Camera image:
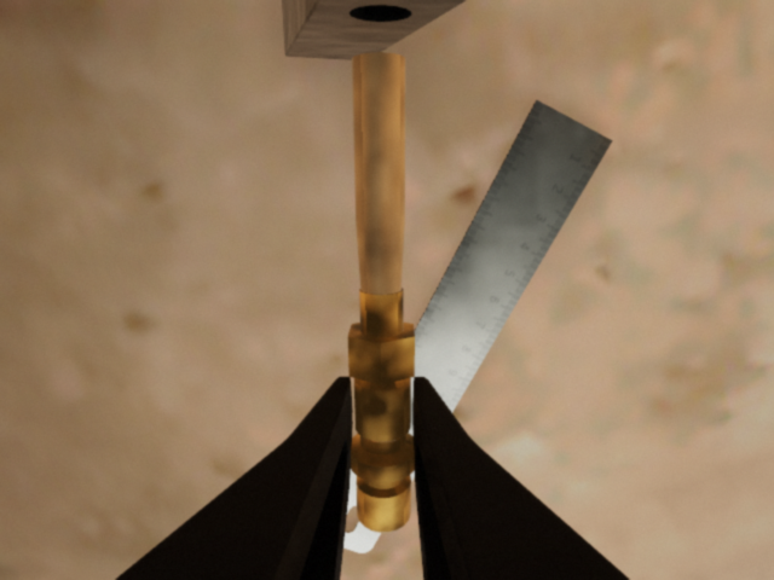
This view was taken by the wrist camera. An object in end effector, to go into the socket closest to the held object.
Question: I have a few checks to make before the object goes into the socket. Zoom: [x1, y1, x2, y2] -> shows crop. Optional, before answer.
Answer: [160, 0, 490, 330]
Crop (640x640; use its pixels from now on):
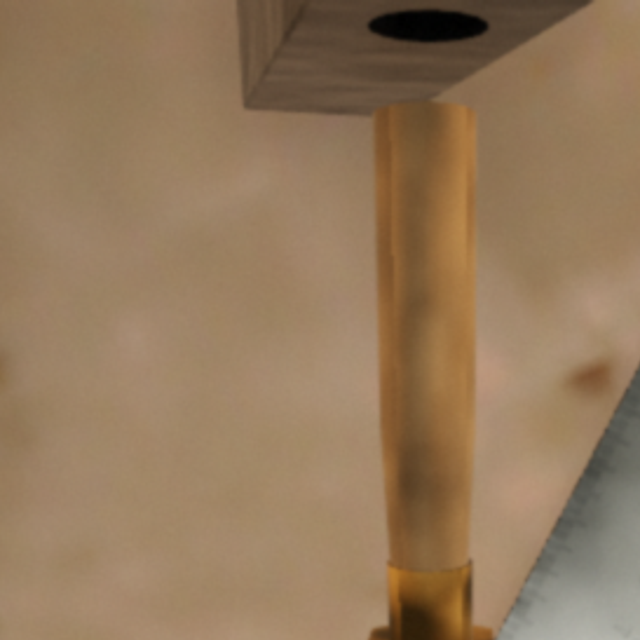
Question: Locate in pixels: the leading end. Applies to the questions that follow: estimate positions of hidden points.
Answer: (424, 114)
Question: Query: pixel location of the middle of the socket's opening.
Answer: (428, 27)
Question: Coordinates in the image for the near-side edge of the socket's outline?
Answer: (428, 9)
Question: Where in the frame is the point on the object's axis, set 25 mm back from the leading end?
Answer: (427, 363)
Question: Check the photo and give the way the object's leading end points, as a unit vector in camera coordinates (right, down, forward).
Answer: [-0.01, -0.97, -0.25]
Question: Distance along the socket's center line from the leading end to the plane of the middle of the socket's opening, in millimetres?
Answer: 7.3 mm
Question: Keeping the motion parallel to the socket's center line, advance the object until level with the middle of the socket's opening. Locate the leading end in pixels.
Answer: (424, 34)
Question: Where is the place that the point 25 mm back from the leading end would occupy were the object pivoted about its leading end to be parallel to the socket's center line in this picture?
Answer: (425, 362)
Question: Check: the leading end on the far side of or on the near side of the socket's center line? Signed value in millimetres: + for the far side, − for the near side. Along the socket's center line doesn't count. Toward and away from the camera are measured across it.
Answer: +2.8
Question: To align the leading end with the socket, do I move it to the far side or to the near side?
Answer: near side
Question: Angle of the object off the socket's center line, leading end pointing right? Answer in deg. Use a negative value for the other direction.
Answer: -0.6
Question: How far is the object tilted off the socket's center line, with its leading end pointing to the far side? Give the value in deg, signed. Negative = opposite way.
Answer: +3.6
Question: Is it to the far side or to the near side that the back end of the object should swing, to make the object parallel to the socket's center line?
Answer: far side
